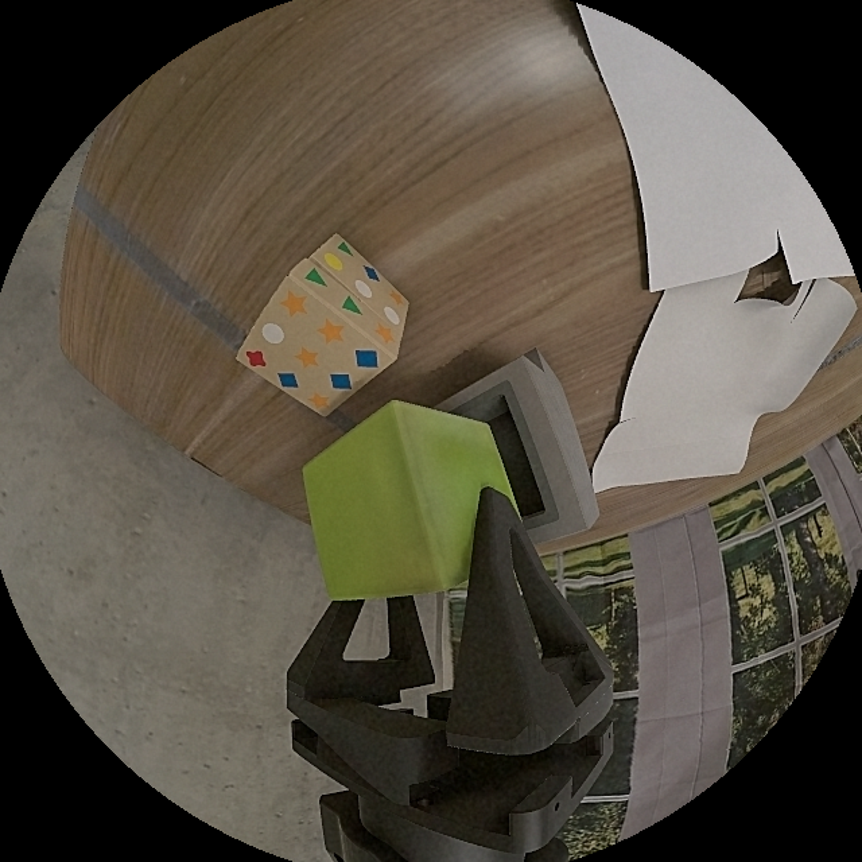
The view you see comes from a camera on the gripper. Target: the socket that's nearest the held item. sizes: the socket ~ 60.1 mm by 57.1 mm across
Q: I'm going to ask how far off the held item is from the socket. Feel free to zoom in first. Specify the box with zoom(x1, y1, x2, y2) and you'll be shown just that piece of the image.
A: zoom(310, 380, 630, 700)
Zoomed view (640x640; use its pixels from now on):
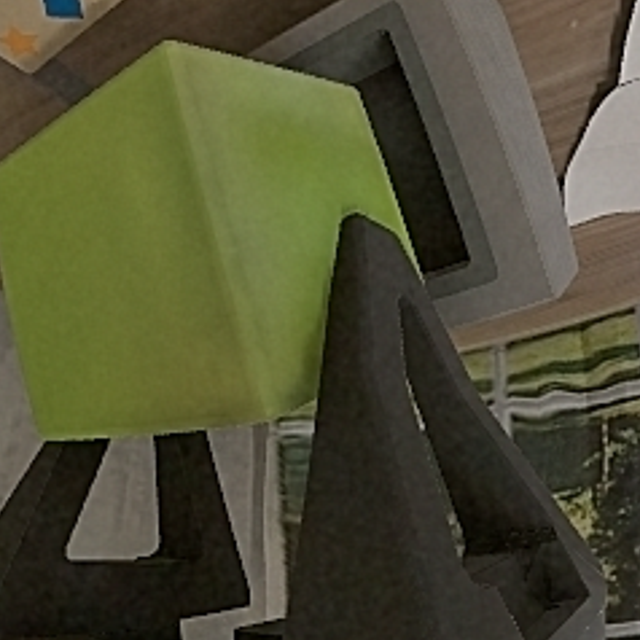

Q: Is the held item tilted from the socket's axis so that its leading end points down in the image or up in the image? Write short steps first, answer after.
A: Leading end at (291, 247)
50 mm back along its center line: (119, 268)
If it were straight, that would be at (122, 278)
The difference has a component of 9.5 px up in the image
At about 6.05 px/mm, that's 9.5 / 6.05 = 1.6 mm
Its back end leans asin(1.6 / 50) = 2° that way, so its leading end points down in the image
Answer: Down

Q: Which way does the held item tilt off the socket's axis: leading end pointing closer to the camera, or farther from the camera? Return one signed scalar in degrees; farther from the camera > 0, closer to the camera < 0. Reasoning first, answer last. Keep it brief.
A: If it were straight, the held item would be seen about 34° from end-on
It's seen about 34° from end-on
Its back end leans 34 - 34 = 0°
Answer: 0

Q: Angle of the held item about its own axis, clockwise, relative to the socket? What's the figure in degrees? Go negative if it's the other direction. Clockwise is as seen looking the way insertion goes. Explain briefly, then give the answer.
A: Across its leading end, its midline runs from (258, 137) to (325, 360)
Matched to the socket, that would run from (260, 136) to (323, 361)
So it's rolled about 1° counterclockwise
Answer: -1

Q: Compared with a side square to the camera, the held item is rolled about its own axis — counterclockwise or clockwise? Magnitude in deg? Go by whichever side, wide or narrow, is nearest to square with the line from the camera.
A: Counterclockwise, 10°
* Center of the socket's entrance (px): (319, 187)
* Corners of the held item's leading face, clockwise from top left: (177, 179), (358, 85), (441, 330), (232, 380)
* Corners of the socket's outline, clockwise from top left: (200, 125), (386, 25), (472, 265), (258, 327)
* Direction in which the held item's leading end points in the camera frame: [0.62, 0.10, 0.78]
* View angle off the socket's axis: 31°
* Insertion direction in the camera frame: [0.61, 0.08, 0.79]
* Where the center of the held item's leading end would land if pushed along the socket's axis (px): (318, 241)
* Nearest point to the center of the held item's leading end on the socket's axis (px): (293, 189)
